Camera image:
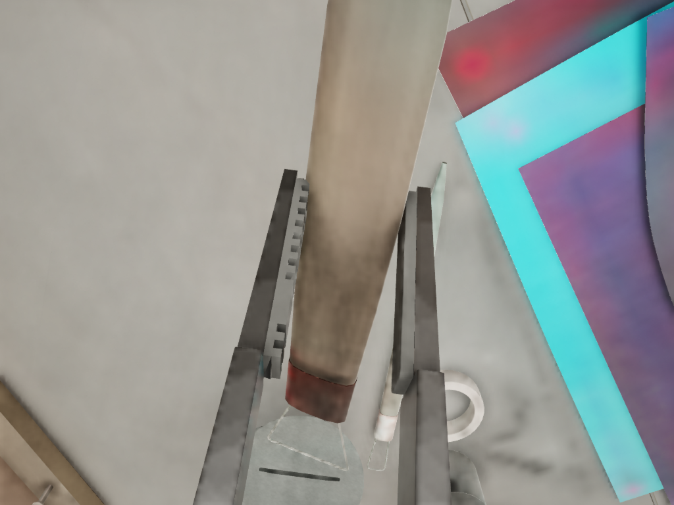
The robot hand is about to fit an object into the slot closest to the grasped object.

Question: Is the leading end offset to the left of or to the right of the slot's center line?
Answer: right
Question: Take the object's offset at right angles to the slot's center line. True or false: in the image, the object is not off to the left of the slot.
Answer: True
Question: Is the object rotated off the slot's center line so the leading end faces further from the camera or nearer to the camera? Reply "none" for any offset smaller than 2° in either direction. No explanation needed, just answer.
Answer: none
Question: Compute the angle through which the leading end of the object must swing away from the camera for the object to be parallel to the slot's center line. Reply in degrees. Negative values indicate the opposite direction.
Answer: -0.5
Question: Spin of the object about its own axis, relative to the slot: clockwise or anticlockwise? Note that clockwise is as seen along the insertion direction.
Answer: clockwise
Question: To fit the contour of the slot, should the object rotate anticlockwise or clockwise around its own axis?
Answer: anticlockwise
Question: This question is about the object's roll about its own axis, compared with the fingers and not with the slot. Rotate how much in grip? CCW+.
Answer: +14.9°
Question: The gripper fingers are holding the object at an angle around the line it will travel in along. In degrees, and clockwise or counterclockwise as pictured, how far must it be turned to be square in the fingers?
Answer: 14.9 degrees, counterclockwise
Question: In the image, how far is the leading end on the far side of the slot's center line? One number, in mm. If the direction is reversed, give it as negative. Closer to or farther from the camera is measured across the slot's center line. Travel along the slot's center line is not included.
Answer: -4.3
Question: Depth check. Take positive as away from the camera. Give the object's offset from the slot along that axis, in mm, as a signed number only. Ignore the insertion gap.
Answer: -4.3
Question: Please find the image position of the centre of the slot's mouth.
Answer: (299, 474)
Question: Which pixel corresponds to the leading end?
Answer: (307, 455)
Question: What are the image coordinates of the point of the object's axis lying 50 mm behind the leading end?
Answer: (316, 404)
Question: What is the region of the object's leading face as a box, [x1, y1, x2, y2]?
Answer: [267, 438, 347, 472]
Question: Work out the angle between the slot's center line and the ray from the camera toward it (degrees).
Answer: 22.8°
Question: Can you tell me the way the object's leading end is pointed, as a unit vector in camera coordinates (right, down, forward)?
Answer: [-0.12, 0.68, 0.72]
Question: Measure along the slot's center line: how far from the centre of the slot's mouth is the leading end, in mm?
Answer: 34.0 mm
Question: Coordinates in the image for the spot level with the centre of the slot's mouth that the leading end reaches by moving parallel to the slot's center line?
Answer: (301, 483)
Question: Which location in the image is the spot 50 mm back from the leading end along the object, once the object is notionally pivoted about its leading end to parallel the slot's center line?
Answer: (317, 403)
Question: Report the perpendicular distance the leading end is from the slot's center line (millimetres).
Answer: 4.7 mm
